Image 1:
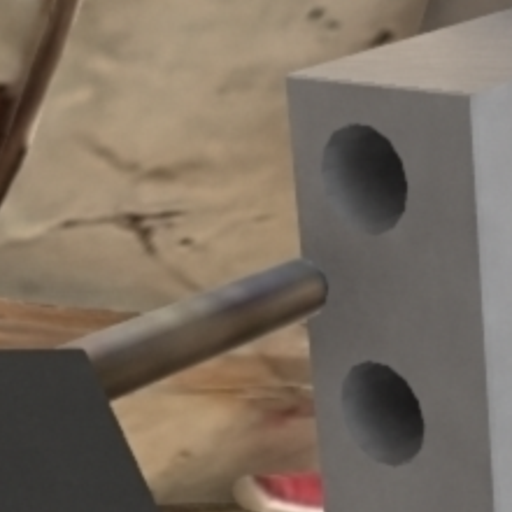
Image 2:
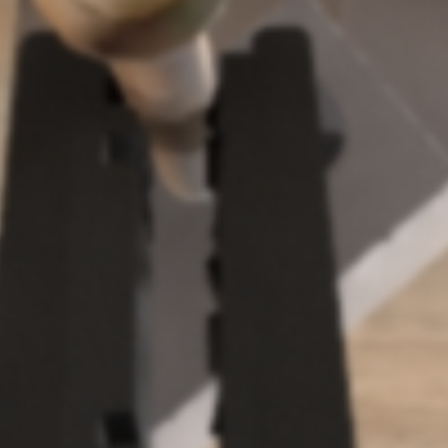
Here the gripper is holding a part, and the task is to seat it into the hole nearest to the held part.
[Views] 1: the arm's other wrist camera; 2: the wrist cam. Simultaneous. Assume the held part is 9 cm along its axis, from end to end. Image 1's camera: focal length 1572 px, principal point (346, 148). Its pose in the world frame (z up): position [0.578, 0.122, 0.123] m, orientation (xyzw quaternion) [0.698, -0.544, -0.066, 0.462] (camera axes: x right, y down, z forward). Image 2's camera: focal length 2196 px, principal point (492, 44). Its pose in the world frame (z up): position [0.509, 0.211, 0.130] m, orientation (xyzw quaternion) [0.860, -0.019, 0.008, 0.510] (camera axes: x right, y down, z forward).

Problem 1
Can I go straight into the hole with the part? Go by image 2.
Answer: No. Swing the part's back end 6° left, pivoting on its leading end. Shift the part 0.67 cm right and 0.47 cm toward the top of the picture. Then push it straight in.
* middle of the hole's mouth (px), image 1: (363, 179)
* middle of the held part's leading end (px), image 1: (310, 284)
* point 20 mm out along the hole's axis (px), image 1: (210, 238)
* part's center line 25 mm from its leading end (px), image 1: (119, 360)
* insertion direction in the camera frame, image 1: [0.66, -0.23, 0.72]
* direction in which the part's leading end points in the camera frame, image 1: [0.59, -0.17, 0.79]
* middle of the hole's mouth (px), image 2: (285, 128)
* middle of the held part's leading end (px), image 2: (196, 170)
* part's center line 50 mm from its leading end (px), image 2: (169, 83)
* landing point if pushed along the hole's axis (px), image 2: (208, 181)
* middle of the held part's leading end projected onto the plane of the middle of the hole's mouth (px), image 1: (364, 260)
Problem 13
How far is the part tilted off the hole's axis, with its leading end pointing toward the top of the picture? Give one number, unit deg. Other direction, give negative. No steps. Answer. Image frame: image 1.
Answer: -2
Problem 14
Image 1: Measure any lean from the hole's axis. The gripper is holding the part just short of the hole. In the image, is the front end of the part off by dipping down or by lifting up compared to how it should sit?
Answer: down
